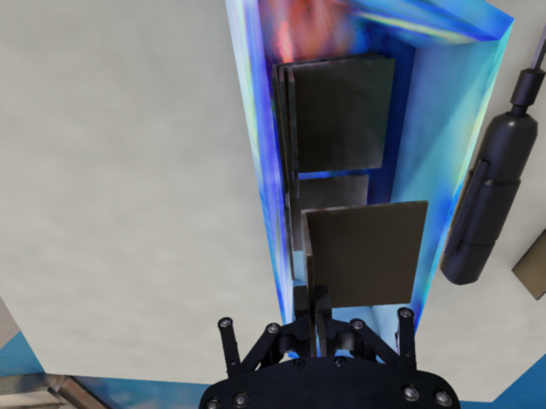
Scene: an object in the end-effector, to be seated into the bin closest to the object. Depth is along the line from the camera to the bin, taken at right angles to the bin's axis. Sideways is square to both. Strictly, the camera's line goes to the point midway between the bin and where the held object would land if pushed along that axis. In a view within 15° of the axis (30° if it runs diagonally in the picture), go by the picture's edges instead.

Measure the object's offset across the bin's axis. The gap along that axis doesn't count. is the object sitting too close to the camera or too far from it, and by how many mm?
too close to the camera, 6 mm

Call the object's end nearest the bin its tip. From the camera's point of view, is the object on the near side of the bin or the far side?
The near side.

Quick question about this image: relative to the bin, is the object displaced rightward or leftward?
It's displaced leftward.

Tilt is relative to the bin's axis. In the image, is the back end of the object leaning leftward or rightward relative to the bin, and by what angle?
Rightward, 2°

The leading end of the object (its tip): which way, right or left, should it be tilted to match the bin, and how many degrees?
Right, 2°

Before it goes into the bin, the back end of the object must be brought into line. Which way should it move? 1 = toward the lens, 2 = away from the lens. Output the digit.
2

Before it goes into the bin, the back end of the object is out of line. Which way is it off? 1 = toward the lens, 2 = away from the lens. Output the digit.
1

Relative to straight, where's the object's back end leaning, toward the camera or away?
It's leaning toward the camera.
